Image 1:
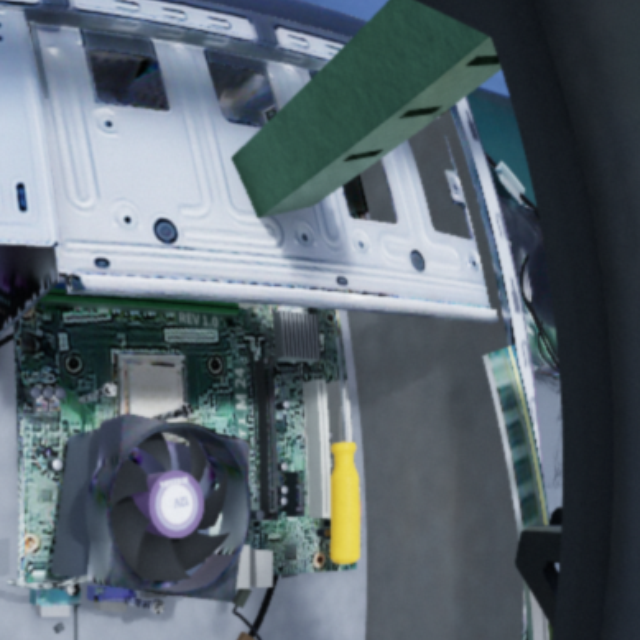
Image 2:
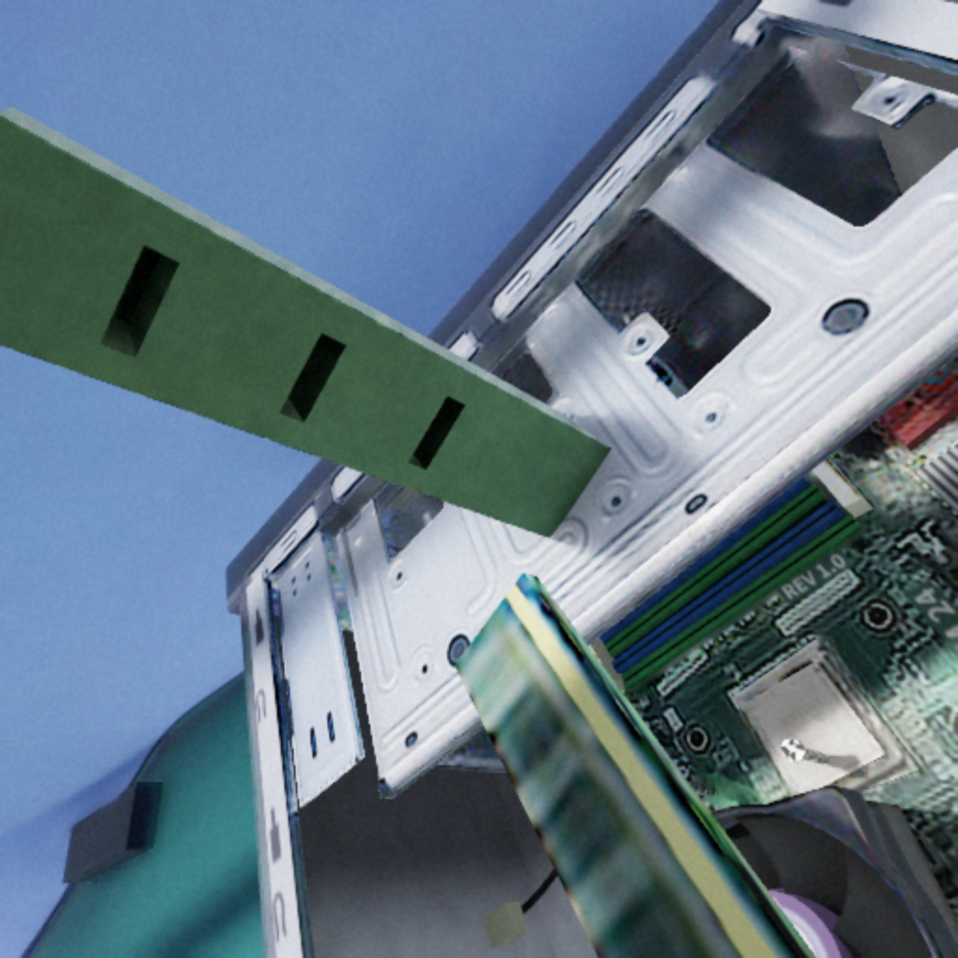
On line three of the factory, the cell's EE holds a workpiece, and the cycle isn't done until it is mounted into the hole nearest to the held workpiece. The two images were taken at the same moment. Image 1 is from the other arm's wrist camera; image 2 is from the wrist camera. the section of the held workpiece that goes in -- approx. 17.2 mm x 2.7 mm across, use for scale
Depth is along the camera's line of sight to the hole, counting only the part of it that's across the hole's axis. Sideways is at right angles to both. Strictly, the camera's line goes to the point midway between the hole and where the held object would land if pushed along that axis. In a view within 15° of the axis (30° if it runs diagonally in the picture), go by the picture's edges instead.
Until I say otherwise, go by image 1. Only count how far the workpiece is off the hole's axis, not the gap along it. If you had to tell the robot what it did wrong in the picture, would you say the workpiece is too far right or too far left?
I'd say it's too far left.

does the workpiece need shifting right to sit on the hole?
yes

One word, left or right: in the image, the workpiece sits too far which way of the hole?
left

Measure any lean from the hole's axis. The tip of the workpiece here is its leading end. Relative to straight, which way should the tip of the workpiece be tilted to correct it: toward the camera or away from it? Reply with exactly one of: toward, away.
toward

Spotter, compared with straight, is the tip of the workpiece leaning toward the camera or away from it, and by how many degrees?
Away from the camera, 5°

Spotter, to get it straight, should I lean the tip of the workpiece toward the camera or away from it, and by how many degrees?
Toward the camera, 5°

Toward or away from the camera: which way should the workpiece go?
Toward the camera

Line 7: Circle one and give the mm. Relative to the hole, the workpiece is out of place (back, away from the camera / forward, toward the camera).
Back, away from the camera, 0.7 mm
